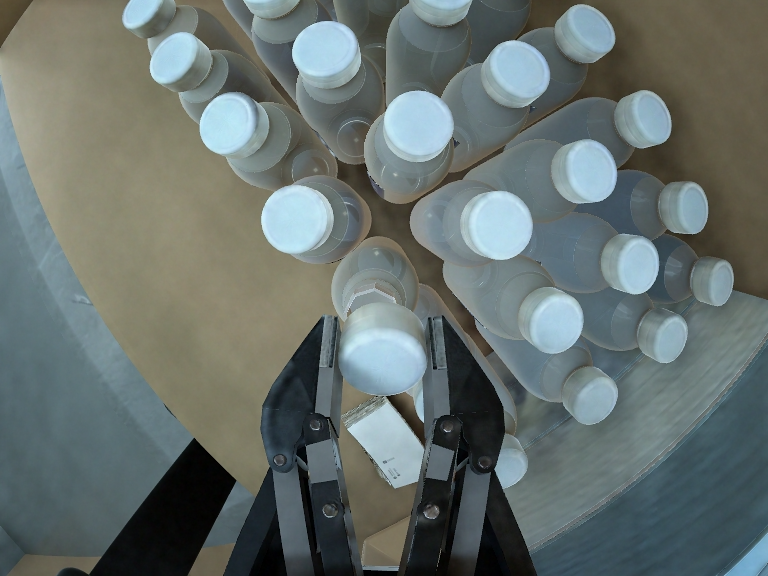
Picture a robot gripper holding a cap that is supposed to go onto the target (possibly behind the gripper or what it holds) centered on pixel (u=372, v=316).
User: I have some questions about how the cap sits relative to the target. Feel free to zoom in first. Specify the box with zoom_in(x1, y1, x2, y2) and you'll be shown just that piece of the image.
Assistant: zoom_in(310, 260, 450, 400)
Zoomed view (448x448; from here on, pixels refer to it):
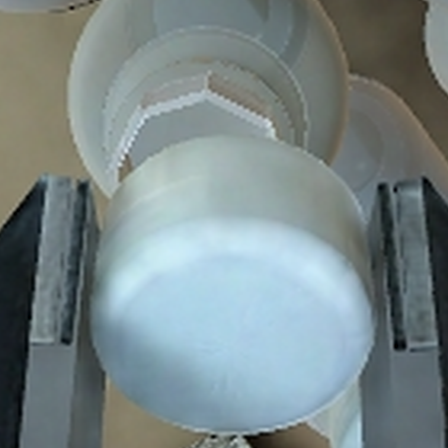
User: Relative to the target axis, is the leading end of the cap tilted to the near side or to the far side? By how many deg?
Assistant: Near side, 19 degrees
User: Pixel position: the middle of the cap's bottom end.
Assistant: (233, 244)
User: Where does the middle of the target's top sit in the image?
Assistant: (198, 180)
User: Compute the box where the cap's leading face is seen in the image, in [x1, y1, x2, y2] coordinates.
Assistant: [100, 131, 366, 341]
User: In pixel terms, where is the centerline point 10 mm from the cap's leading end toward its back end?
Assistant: (233, 297)
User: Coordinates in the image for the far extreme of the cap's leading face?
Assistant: (225, 341)
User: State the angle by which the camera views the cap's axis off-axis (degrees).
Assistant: 38 degrees
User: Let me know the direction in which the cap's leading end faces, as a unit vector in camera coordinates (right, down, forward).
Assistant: [0.01, -0.50, 0.87]
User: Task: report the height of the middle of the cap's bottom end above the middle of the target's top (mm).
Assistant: 28.1 mm
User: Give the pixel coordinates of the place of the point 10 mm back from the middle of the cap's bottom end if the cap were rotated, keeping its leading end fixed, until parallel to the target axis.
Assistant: (233, 272)
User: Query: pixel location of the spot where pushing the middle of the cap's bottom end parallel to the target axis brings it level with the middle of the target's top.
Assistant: (234, 181)
